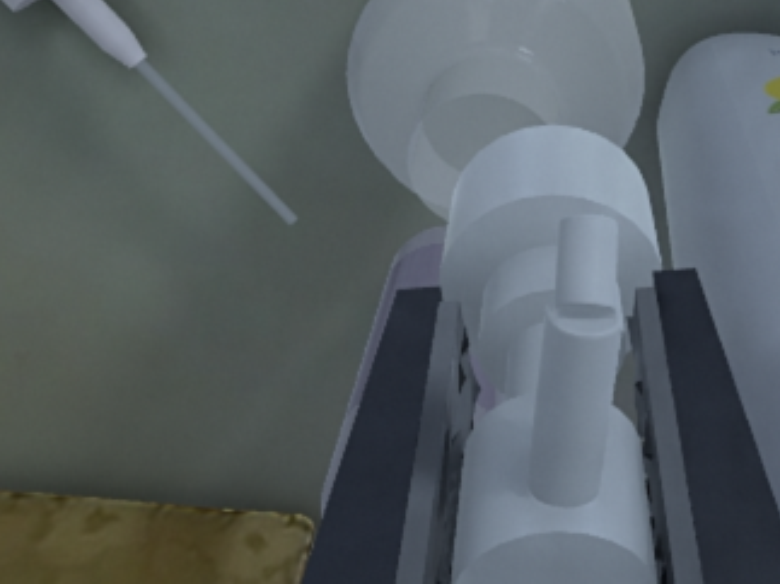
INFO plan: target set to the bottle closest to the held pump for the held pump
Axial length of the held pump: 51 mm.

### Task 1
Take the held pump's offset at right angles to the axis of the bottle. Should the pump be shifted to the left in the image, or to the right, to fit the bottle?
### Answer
It should be shifted to the left.

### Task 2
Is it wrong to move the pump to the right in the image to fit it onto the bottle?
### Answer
Yes

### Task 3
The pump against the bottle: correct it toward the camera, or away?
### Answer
toward the camera

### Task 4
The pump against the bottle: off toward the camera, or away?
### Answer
away

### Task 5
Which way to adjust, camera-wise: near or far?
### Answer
Near.
